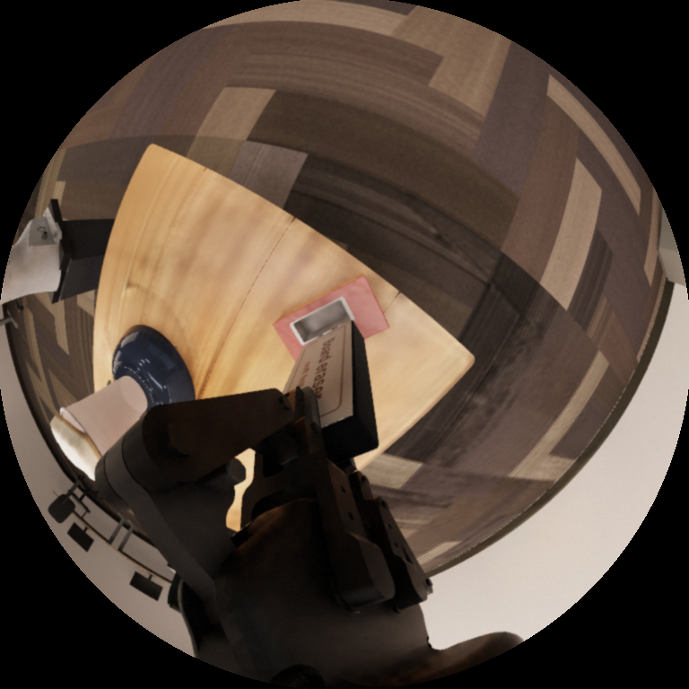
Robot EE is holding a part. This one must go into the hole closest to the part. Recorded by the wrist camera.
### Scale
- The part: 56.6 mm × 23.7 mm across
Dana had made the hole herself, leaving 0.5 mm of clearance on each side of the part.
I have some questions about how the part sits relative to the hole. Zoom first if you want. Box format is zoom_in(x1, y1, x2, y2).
zoom_in(250, 240, 460, 450)
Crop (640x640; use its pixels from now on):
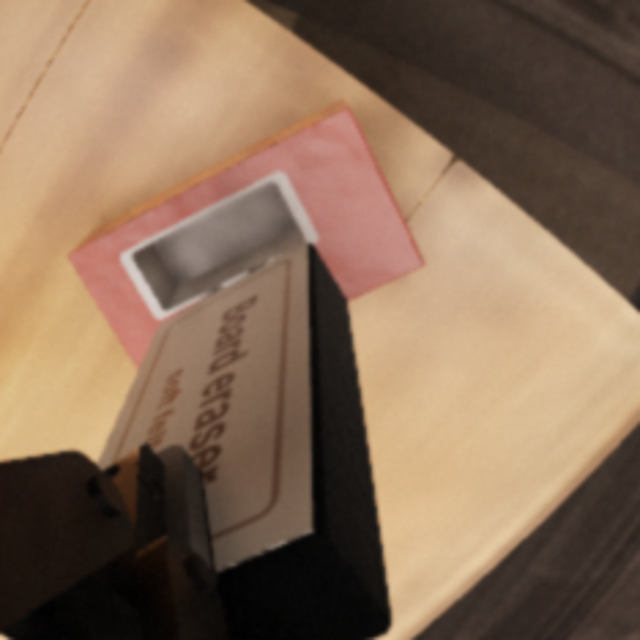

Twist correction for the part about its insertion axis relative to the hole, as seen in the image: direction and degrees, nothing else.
clockwise 4°

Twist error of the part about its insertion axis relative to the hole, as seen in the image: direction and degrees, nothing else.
counterclockwise 4°

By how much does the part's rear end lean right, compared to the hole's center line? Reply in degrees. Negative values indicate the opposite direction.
1

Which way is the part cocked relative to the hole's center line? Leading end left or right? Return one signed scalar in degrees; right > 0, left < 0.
-1

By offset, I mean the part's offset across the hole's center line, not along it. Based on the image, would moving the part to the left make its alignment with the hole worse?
No

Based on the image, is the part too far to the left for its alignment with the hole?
No

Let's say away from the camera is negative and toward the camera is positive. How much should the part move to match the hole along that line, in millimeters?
+7.9 mm

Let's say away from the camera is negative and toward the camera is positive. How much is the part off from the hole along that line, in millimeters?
-7.9 mm

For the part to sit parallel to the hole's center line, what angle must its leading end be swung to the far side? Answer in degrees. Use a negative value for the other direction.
1

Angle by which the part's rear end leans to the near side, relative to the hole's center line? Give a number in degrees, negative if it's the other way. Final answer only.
-1

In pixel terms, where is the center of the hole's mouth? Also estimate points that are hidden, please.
x=217, y=247

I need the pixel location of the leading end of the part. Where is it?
x=250, y=313

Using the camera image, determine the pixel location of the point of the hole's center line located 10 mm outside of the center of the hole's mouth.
x=213, y=256

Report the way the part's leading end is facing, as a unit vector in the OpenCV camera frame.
[0.02, -0.38, 0.92]

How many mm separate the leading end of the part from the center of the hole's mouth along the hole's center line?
Can't tell exactly at this size: roughly 20 to 46 mm. A closer look would help.

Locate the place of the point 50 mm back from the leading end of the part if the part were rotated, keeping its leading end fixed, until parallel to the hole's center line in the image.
x=237, y=385

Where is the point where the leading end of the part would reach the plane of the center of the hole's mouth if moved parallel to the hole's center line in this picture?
x=257, y=282
